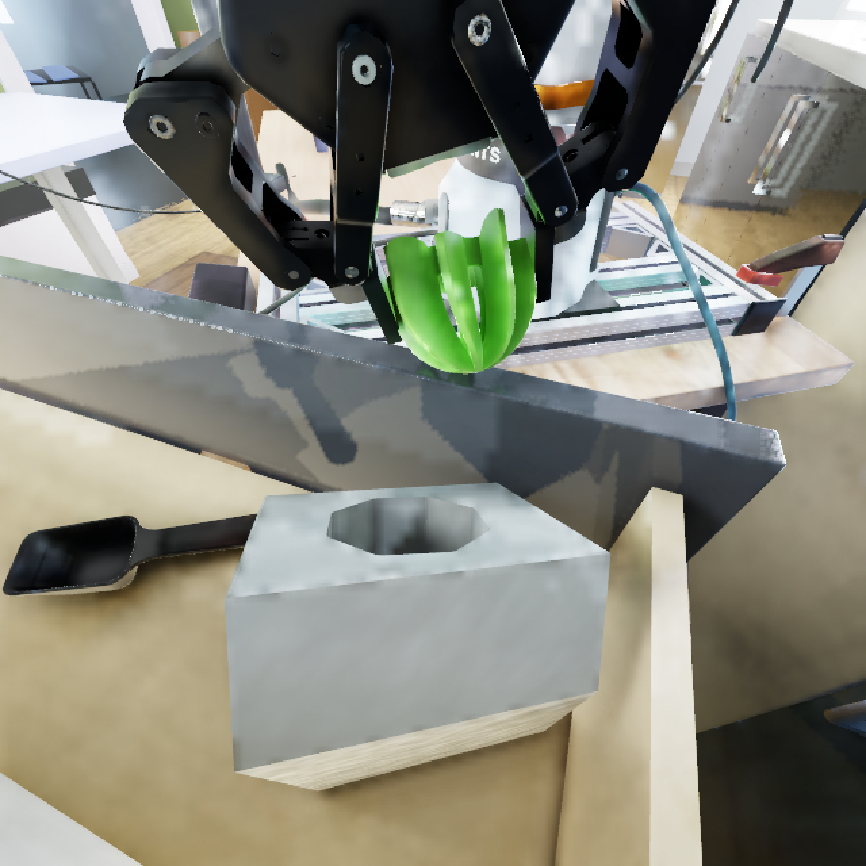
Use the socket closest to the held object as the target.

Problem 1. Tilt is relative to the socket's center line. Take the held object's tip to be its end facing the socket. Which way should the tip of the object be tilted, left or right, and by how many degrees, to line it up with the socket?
Left, 13.4 degrees
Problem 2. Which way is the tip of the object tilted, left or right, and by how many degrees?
Right, 13.4 degrees
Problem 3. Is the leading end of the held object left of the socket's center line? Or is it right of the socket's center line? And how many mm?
Right, 25.2 mm
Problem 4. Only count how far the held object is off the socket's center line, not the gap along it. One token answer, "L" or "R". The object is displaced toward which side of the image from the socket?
R
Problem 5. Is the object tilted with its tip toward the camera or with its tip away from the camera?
It's tilted 5.8° with its tip toward the camera.
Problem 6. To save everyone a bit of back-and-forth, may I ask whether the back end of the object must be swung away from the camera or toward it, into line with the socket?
Toward
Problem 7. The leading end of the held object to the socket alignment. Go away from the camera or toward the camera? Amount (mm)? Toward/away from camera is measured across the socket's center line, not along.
Toward, 24.6 mm
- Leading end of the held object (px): (477, 372)
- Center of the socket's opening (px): (407, 520)
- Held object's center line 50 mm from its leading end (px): (451, 249)
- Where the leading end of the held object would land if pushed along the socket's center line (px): (472, 501)
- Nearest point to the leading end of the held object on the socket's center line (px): (409, 370)
